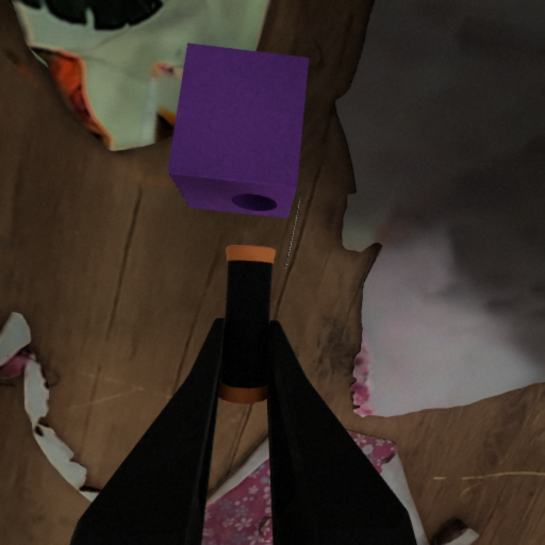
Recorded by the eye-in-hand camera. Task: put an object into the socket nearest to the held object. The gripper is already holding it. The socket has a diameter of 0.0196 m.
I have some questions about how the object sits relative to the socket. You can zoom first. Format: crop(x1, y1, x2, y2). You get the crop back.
crop(100, 140, 440, 480)
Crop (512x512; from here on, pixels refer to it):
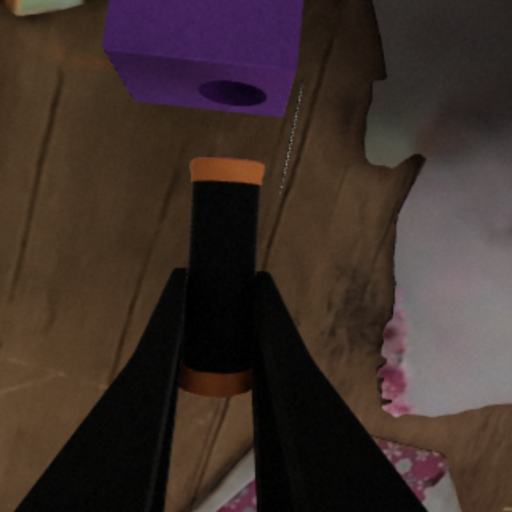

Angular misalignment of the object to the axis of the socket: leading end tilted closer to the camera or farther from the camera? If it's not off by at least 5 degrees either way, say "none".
Closer

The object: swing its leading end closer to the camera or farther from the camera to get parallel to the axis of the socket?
Farther

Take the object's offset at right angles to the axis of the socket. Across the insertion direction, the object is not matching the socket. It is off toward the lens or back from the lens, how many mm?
Toward the lens, 9.8 mm.

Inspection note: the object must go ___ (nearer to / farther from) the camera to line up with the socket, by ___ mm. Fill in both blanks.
Farther from, 9.8 mm

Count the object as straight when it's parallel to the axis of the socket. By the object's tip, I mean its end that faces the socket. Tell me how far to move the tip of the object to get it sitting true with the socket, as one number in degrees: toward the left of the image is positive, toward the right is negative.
-3.4°
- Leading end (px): (227, 161)
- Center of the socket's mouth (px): (232, 94)
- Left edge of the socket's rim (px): (197, 89)
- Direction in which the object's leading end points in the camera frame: [0.05, -1.00, 0.04]

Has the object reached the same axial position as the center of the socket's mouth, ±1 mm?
No
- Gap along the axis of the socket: 21.8 mm
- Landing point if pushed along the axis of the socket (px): (236, 81)
